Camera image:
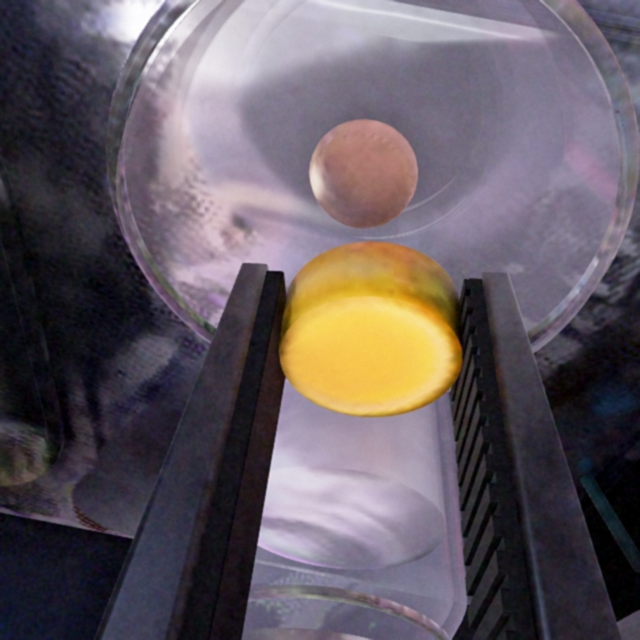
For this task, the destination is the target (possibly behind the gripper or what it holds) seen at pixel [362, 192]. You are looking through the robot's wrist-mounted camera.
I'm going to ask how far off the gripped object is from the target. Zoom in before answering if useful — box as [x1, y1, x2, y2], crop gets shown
[230, 130, 550, 450]
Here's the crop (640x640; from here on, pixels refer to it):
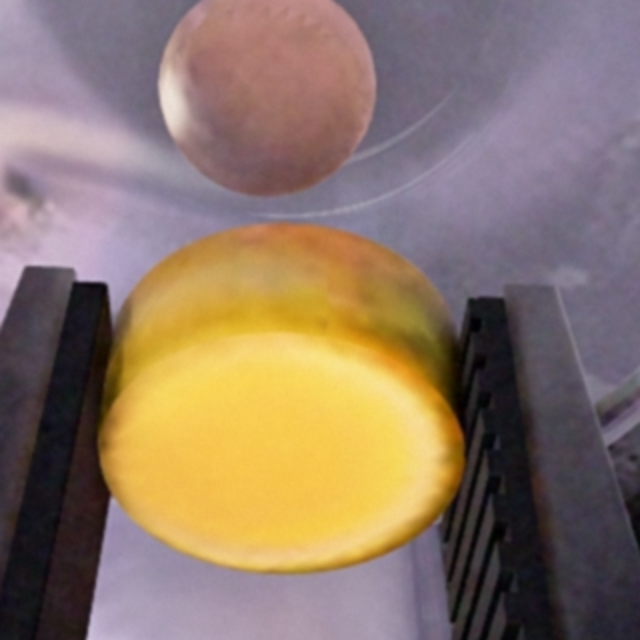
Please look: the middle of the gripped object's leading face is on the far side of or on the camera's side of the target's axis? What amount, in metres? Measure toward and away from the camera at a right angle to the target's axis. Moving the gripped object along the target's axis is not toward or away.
Far side, 0.007 m
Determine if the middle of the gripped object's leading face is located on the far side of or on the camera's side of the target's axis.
Far side
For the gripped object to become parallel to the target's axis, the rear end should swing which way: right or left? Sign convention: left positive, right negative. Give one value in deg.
0
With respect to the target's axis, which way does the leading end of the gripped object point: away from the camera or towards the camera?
Towards
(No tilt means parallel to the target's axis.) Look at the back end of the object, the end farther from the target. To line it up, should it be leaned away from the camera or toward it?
Toward it
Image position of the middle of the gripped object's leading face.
(282,353)
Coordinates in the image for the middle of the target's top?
(264,124)
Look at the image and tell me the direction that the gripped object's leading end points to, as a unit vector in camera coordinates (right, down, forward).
[0.11, -0.69, 0.72]
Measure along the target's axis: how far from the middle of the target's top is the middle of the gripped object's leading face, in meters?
0.029 m
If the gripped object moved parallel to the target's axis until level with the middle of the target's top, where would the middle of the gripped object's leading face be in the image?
(295,184)
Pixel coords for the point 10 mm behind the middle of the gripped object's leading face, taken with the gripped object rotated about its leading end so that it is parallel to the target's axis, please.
(276,428)
